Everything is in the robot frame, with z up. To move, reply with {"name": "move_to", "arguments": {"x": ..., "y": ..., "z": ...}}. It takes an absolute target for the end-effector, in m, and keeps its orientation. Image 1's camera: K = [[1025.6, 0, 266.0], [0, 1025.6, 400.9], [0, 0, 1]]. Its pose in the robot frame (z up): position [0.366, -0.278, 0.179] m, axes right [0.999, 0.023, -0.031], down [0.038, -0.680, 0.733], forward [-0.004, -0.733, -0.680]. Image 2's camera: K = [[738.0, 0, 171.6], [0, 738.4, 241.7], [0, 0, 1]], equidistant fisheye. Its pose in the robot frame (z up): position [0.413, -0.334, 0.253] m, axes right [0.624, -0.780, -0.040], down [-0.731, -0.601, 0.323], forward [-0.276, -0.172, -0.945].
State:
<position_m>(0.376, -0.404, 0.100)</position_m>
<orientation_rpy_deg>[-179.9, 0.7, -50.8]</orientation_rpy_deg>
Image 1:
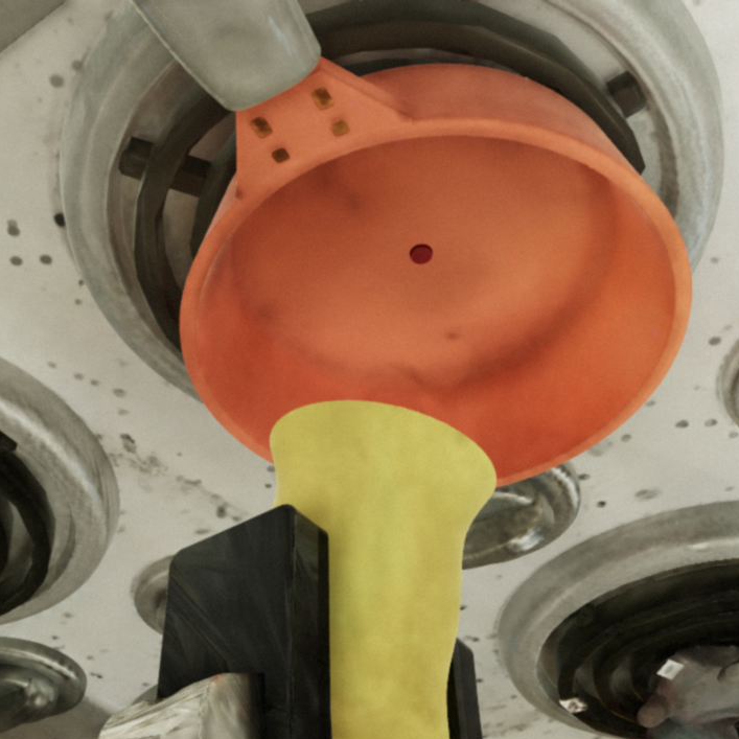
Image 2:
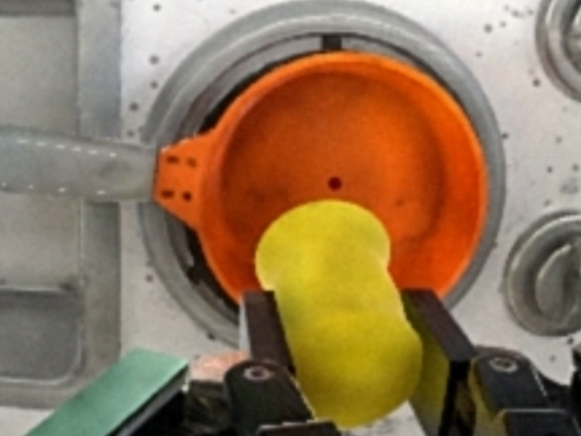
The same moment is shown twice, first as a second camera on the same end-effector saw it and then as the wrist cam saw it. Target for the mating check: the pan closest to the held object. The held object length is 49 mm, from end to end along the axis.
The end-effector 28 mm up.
{"name": "move_to", "arguments": {"x": 0.376, "y": -0.404, "z": 0.128}}
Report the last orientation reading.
[-179.9, 0.7, -50.8]
